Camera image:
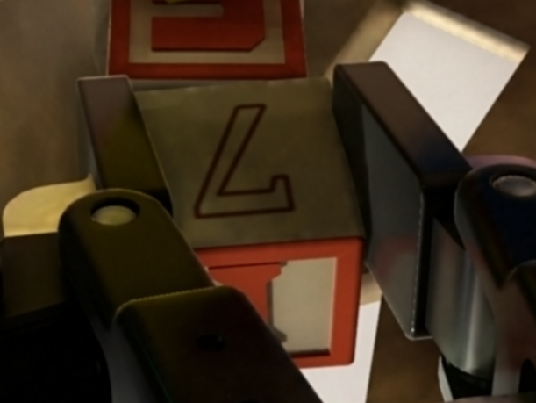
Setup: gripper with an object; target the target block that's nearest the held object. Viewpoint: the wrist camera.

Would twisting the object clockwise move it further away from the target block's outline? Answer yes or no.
No

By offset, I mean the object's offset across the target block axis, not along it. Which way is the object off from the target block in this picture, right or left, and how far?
Right, 3.5 mm

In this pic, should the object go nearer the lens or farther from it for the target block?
Farther

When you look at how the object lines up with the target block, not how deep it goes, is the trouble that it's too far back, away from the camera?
No

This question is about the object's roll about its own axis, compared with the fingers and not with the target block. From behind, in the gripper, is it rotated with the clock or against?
against

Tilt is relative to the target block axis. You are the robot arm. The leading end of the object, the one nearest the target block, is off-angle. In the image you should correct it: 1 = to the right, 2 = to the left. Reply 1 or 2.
1

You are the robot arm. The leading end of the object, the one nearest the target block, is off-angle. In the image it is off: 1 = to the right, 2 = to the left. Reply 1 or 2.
2

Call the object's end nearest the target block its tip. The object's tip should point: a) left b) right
b
